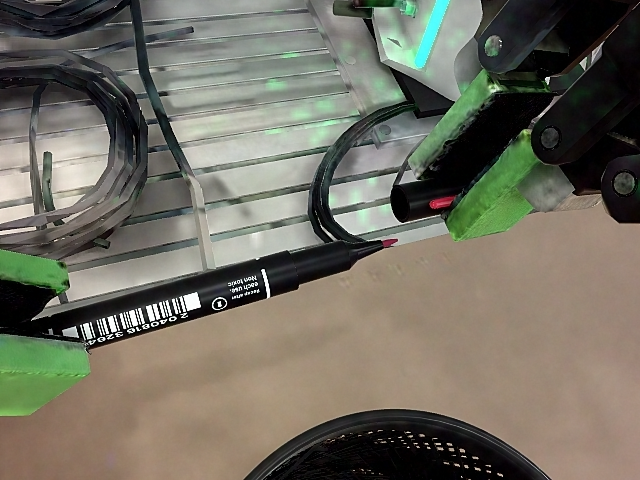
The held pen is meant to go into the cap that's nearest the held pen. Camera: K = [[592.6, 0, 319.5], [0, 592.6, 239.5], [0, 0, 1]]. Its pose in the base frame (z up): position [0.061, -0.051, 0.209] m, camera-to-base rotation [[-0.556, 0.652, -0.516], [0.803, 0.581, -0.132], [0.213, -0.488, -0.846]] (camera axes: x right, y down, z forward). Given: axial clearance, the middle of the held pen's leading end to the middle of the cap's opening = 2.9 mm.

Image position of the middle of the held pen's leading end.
[398, 239]

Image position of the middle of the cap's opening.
[399, 203]

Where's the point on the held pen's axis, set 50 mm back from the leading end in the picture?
[221, 289]

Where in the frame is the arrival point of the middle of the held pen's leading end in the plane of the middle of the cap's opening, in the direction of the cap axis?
[407, 237]

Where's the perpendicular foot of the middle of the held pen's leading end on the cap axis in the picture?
[390, 205]

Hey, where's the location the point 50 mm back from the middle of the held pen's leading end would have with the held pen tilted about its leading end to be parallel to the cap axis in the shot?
[221, 280]

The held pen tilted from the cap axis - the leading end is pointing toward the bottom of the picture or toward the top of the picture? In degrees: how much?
up, 3°

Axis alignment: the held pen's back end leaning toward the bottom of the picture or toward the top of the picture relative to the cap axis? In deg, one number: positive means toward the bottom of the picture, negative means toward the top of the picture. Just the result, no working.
3

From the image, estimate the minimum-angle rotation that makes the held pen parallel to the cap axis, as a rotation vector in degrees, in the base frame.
[-3, -5, 0]

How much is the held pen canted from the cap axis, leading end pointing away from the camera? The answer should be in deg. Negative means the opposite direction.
-5

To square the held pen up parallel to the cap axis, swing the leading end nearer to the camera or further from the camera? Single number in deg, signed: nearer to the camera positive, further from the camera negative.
-5

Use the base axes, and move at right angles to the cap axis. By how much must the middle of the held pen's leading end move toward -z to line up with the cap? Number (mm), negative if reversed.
-4

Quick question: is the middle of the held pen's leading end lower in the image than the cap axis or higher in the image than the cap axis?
lower

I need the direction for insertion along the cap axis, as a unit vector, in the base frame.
[-0.82, 0.58, 0.01]
